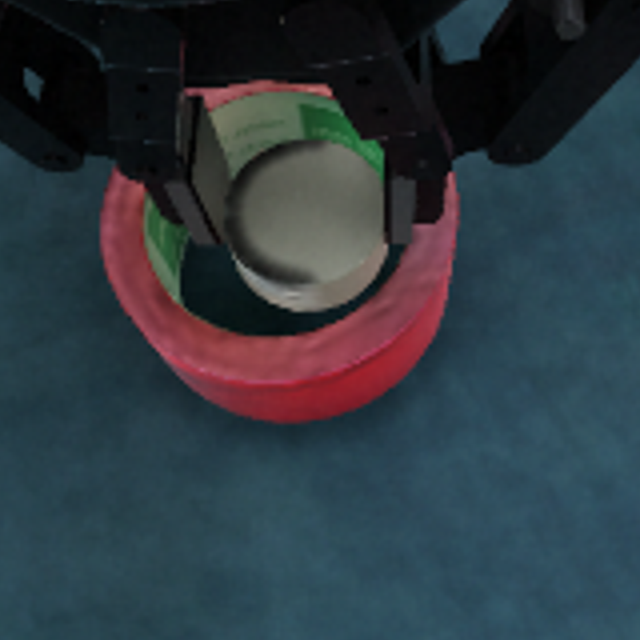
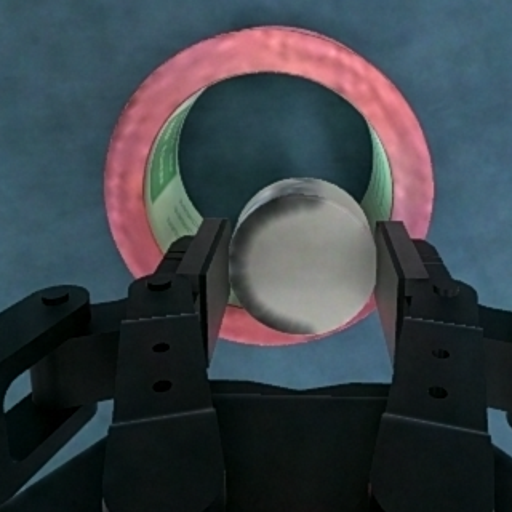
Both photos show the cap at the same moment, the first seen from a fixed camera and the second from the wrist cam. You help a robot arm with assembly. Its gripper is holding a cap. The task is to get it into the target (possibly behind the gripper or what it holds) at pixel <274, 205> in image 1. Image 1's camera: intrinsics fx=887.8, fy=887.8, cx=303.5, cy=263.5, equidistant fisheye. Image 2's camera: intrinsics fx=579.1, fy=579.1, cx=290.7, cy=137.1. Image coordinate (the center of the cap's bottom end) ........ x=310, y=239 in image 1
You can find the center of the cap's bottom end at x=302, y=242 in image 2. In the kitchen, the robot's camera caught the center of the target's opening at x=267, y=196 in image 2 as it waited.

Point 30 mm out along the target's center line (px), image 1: x=259, y=150
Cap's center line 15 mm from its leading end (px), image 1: x=305, y=213
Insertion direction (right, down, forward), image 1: [0.09, 0.38, 0.92]
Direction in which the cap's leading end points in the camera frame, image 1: [0.10, 0.40, 0.91]
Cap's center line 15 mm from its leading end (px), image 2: x=302, y=262
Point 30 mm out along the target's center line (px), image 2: x=260, y=233
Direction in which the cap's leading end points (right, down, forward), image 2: [0.02, -0.19, 0.98]
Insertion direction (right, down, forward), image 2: [0.02, -0.20, 0.98]
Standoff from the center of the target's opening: 4.9 mm
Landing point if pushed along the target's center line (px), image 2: x=302, y=236
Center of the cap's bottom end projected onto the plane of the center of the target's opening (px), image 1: x=312, y=247

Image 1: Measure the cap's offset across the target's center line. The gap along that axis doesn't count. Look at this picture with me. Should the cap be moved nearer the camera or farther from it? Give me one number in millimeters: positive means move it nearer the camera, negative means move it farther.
-14.9 mm

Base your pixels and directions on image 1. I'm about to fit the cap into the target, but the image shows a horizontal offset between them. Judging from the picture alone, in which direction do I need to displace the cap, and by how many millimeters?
Left, 7.0 mm.

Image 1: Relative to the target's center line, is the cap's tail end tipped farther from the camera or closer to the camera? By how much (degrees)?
Farther, 1 deg

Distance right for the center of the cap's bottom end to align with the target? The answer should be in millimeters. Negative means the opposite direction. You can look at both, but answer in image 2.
-11.7

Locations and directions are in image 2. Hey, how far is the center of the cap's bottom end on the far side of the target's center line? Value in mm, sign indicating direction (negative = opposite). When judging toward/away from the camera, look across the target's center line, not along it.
11.6

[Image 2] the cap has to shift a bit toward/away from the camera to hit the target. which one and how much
toward, 11.6 mm
